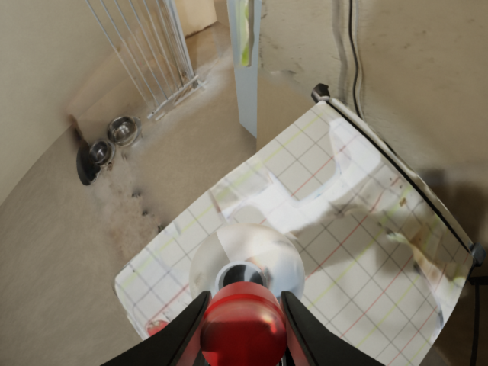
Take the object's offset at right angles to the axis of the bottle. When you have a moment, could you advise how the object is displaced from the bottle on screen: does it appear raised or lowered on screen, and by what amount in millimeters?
Lowered, 10.9 mm
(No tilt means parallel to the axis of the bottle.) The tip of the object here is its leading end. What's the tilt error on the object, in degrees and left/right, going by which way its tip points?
3° left
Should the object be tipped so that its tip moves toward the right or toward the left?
Its tip should move toward the right.
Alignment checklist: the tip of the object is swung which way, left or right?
left
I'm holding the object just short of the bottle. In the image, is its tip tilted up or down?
Up
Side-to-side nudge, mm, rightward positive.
-2.3 mm
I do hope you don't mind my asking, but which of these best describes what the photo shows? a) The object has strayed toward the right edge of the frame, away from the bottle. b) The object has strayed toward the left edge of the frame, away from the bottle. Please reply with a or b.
a
